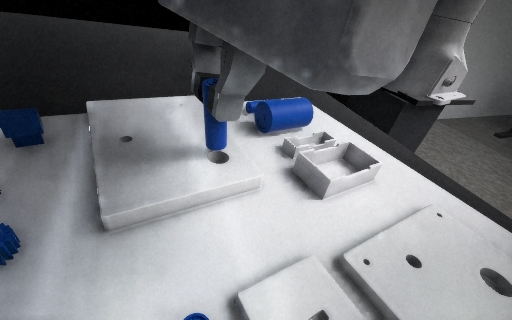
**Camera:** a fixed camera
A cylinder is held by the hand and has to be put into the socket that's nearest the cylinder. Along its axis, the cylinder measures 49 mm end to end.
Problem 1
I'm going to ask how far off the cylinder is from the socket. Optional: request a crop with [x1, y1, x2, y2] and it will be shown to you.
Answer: [170, 110, 270, 210]
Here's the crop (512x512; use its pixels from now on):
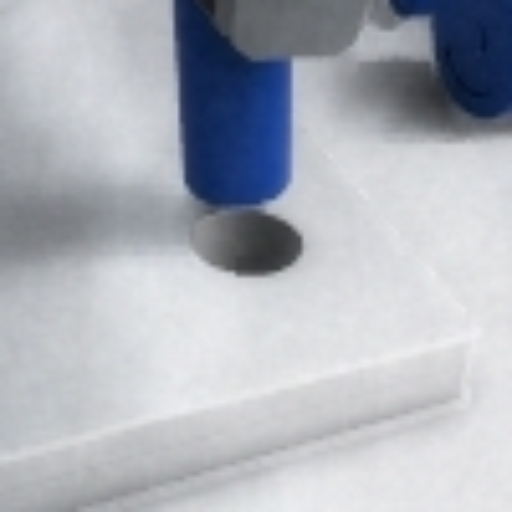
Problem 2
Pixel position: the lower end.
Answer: [237, 178]
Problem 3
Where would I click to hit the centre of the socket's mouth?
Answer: [247, 240]
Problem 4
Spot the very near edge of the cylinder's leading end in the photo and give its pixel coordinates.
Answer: [234, 210]
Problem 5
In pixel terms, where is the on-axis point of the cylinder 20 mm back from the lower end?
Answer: [234, 62]
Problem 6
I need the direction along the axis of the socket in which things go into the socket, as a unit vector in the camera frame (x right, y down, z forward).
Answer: [-0.17, 0.80, 0.58]
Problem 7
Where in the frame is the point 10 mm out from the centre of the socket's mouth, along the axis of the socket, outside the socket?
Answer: [252, 186]
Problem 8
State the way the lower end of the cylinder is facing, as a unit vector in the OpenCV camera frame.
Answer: [-0.08, 0.78, 0.62]
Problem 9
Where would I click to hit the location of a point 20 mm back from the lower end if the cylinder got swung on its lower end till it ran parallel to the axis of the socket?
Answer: [247, 60]
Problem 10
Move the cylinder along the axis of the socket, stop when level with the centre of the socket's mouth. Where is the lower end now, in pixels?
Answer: [233, 224]
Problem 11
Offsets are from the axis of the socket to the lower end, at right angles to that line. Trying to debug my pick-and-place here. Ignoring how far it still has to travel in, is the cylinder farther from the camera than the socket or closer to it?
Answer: Farther
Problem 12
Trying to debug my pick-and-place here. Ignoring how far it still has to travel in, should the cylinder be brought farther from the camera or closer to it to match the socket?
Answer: Closer
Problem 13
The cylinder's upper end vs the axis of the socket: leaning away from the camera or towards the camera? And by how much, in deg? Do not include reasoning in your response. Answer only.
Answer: Towards, 2 degrees
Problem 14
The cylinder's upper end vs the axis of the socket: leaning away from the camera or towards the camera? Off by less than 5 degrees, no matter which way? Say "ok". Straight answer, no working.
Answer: ok
